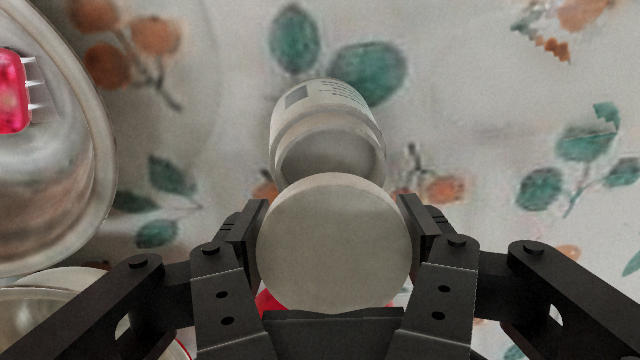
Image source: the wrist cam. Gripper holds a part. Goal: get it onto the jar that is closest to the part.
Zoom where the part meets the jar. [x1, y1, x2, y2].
[220, 70, 500, 350]
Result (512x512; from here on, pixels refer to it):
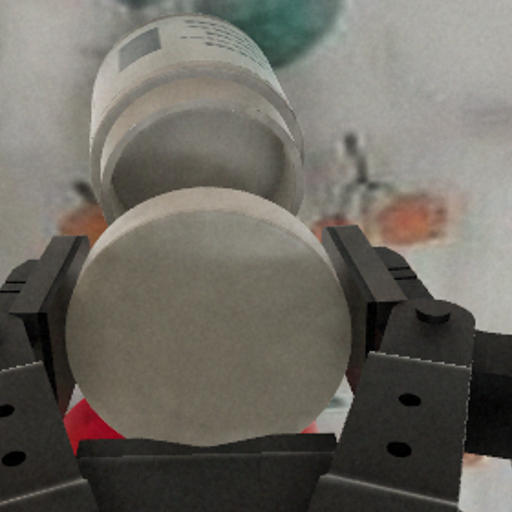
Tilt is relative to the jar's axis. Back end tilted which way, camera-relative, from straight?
Toward the camera.
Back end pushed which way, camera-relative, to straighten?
Away from the camera.
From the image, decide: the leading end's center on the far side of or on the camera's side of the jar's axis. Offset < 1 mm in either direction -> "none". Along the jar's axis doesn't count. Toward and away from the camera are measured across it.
far side
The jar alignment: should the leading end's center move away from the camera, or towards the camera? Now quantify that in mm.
13.0 mm towards
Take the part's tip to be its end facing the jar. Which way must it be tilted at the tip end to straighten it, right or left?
left
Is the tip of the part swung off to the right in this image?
Yes.
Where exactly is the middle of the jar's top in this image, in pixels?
(203, 193)
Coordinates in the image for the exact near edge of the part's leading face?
(186, 188)
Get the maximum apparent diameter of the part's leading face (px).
264
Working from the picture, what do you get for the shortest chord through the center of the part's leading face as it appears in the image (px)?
236
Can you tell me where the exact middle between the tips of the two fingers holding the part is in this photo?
(206, 279)
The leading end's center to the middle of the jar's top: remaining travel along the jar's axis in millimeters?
22.0 mm
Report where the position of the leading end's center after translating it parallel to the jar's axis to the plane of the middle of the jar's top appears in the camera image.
(196, 247)
